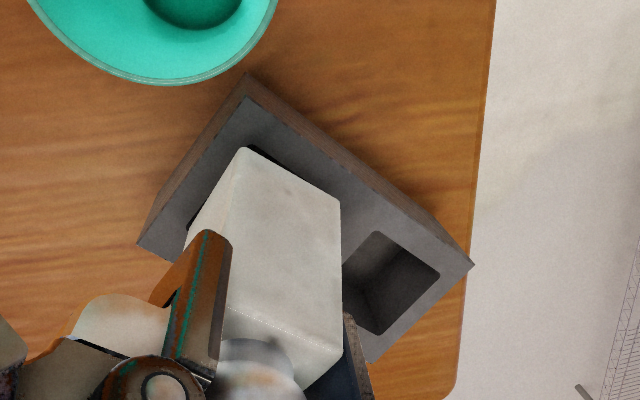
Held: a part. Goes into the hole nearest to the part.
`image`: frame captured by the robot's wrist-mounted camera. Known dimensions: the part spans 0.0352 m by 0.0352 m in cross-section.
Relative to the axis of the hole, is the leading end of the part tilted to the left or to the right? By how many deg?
7° right
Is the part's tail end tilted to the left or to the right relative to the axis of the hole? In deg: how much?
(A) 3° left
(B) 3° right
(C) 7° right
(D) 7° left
D
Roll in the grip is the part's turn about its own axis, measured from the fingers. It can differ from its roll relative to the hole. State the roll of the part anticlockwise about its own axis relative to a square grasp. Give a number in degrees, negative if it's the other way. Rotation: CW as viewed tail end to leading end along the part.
6
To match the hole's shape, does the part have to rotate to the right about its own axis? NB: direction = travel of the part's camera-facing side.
Yes
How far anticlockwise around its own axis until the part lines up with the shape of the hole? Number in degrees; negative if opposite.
-6
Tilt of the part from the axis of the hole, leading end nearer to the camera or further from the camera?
Nearer
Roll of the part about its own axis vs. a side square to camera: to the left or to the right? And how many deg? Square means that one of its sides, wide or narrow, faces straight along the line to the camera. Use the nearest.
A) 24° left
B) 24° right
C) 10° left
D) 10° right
B
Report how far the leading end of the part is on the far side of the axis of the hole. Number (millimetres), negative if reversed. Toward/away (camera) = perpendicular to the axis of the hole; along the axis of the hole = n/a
-2.3
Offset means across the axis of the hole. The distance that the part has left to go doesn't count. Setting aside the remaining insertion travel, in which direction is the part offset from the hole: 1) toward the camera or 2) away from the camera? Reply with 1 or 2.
1
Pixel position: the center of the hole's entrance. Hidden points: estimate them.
(263, 216)
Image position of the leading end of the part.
(264, 215)
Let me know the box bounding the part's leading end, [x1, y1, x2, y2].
[187, 143, 342, 275]
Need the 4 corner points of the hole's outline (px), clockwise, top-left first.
(250, 141), (340, 204), (274, 279), (183, 229)
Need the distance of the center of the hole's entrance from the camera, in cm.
13.6 cm
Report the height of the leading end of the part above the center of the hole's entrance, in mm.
4.0
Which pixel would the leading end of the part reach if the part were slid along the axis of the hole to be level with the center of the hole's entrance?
(263, 210)
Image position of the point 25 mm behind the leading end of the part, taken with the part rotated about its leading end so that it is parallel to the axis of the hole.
(268, 261)
